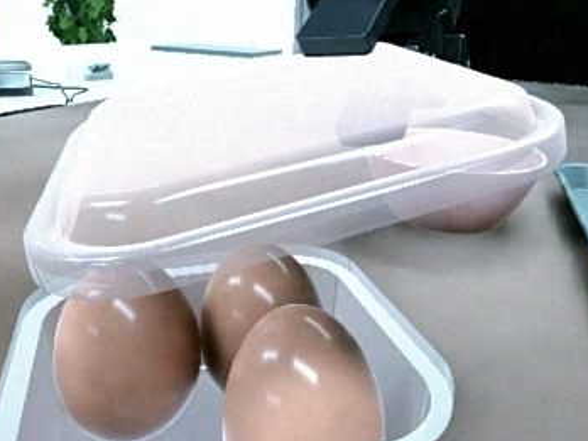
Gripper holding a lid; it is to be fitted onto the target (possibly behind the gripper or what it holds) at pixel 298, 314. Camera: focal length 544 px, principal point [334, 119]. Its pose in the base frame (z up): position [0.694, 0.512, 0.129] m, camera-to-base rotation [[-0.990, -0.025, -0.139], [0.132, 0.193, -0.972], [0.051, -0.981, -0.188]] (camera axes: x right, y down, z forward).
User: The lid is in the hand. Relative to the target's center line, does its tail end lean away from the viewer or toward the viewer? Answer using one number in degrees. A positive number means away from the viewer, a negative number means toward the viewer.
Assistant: -7
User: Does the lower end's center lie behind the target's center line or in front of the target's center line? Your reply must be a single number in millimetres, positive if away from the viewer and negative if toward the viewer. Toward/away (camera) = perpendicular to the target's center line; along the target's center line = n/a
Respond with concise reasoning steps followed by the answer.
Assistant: Lower end at [286, 140], target at [298, 314]
Gap along the axis ≈ 44.1 mm
Pushed straight on, it lands at [280, 307]
Its miss has a component of 6.4 px away from the viewer
Scale that way ≈ 2.09 px/mm
Offset = 6.4 / 2.09 = 3.1 mm
Final answer: 3.1
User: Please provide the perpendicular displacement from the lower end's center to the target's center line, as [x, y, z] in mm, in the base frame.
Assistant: [-4.4, 3.4, 0.0]
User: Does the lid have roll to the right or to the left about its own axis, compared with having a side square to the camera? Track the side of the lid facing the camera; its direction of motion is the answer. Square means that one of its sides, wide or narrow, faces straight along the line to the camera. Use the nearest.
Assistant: right
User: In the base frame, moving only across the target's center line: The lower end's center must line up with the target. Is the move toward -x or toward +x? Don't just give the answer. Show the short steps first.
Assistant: Move to the right ≈ 4.6 mm, along [-1.00, 0.07, 0.00]
Move away from the viewer ≈ -3.0 mm, along [-0.07, -1.00, 0.00]
x: 4.6 × -1.0 + -3.0 × -0.07 = -4.4 mm
Final answer: -x
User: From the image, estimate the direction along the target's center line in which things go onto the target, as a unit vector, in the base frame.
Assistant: [0.00, 0.00, -1.00]
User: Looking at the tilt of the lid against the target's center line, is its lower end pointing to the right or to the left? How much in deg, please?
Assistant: 11° right
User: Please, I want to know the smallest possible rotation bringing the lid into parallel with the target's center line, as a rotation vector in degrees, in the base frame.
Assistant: [6, -12, 0]
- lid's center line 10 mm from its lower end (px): [279, 101]
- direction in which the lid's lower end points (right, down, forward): [0.14, 0.94, 0.31]
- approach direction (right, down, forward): [-0.05, 0.98, 0.19]
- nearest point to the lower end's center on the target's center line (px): [305, 144]
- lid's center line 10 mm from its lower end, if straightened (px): [288, 100]
